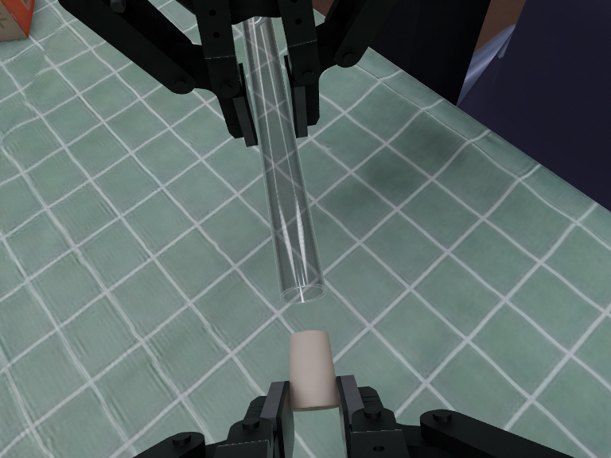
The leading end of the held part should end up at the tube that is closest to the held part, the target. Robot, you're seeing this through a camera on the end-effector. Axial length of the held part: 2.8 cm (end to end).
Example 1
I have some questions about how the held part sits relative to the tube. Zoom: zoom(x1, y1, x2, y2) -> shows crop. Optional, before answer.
zoom(170, 238, 390, 458)
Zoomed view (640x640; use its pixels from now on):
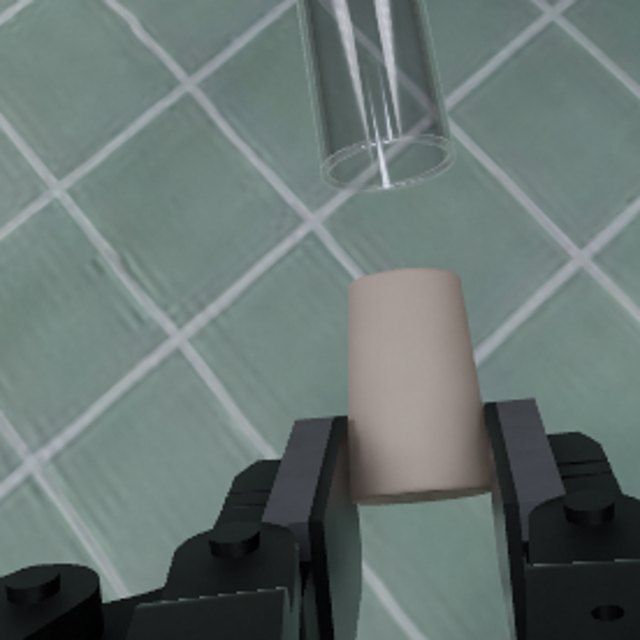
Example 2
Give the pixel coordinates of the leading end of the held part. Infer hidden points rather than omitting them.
[404, 280]
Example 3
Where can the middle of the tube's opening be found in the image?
[389, 168]
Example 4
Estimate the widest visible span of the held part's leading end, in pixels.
114
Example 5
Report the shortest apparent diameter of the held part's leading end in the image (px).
26
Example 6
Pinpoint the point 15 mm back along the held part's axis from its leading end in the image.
[413, 393]
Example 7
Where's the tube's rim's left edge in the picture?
[329, 179]
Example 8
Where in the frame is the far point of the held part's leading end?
[406, 292]
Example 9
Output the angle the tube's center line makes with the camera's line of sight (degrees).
69
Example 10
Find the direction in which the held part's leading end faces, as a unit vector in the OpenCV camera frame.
[-0.08, -0.90, 0.44]
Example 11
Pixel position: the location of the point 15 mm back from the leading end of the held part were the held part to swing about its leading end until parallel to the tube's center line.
[423, 391]
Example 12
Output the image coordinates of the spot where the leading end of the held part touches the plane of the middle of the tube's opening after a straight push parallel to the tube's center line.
[385, 169]
